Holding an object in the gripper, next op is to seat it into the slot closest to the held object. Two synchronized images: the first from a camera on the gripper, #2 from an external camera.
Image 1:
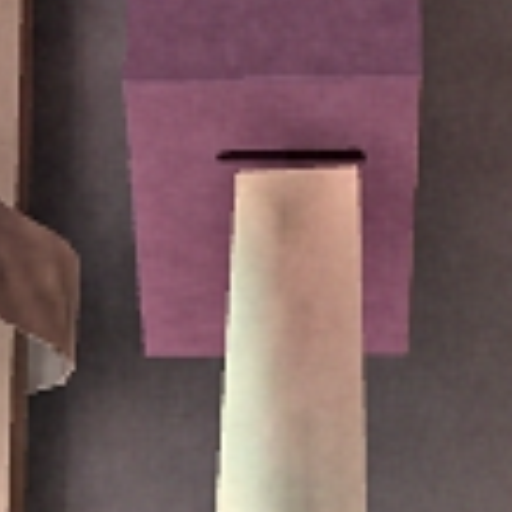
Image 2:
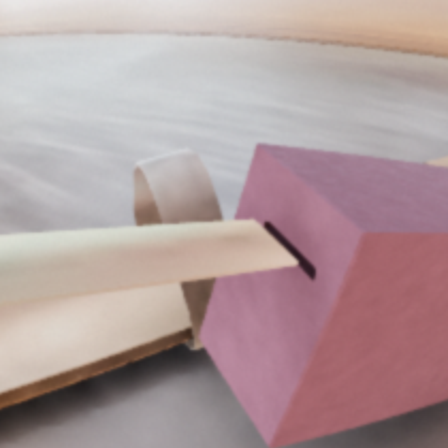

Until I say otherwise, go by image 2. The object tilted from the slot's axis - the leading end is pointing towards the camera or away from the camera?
Towards
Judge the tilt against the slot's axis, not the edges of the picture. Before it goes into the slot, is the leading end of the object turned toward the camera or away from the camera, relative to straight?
toward
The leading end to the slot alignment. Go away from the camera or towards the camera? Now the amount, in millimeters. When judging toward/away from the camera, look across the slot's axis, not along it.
1 mm away
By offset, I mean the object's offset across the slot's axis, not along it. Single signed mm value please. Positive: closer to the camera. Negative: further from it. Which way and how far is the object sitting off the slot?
1
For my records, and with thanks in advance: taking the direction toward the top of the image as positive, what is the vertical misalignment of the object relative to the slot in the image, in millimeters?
+1 mm
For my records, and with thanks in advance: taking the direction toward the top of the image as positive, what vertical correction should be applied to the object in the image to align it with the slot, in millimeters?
-1 mm
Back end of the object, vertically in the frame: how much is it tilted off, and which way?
5°, down
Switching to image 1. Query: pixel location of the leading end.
[297, 170]
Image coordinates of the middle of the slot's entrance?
[290, 155]
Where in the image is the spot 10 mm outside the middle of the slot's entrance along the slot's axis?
[289, 232]
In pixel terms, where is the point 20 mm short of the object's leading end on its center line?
[296, 341]
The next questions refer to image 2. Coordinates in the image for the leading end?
[275, 240]
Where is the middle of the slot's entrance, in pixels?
[288, 247]
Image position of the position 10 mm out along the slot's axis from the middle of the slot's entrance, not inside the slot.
[230, 247]
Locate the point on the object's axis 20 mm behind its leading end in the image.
[140, 253]
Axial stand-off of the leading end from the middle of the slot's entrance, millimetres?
3 mm
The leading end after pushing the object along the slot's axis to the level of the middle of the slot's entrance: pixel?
[294, 240]
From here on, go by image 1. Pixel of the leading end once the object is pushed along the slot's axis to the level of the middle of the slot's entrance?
[297, 144]
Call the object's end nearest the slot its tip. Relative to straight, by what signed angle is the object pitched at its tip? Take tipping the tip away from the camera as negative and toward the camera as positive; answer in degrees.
+5°
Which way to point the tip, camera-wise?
Away from the camera.
